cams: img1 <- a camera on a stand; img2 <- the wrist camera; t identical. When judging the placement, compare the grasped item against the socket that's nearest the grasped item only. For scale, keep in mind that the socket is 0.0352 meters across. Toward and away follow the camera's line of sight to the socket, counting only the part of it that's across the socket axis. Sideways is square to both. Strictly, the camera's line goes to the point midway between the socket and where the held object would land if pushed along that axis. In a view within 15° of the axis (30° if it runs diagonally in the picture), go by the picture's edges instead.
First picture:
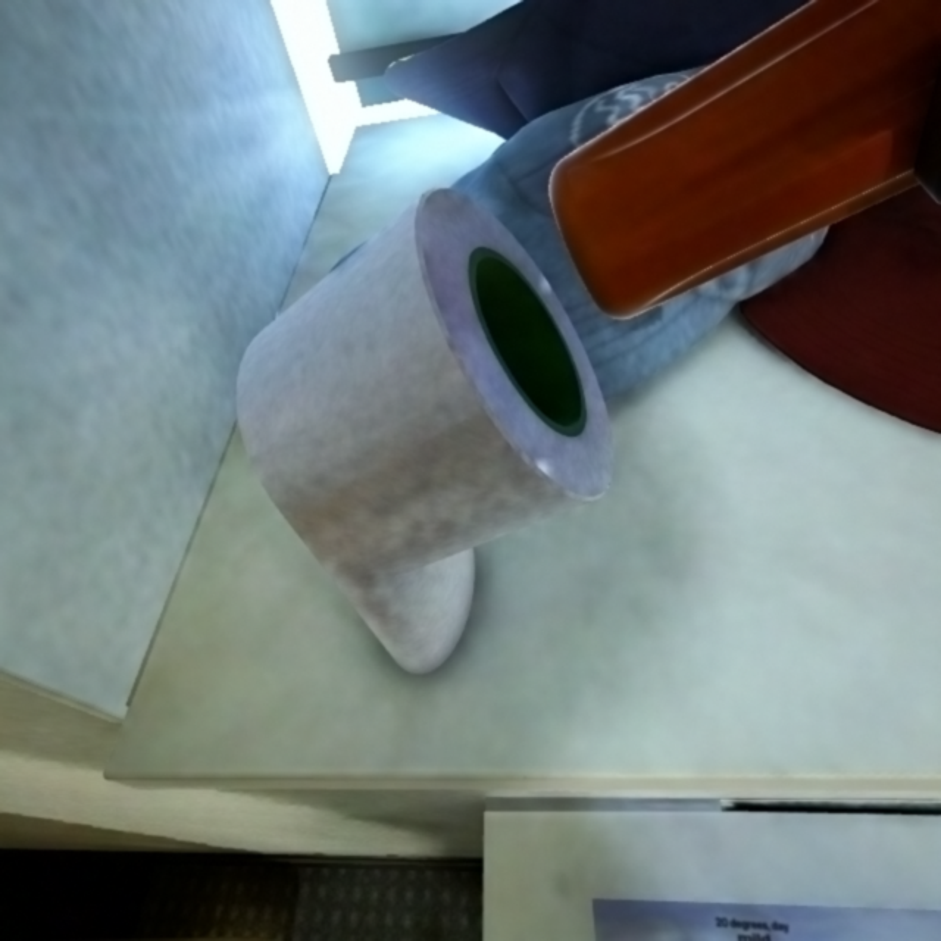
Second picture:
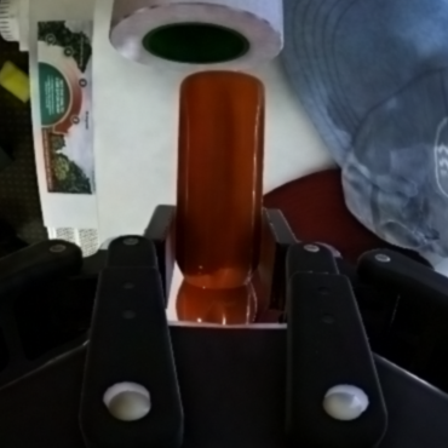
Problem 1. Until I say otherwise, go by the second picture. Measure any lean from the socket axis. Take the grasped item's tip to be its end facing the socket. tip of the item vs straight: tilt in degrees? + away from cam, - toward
-6°
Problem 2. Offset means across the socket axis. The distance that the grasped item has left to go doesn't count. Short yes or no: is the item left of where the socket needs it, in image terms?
No
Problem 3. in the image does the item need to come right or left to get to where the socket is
left
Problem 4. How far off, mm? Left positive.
-10 mm
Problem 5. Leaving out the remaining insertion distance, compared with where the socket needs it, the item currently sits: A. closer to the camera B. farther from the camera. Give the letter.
A
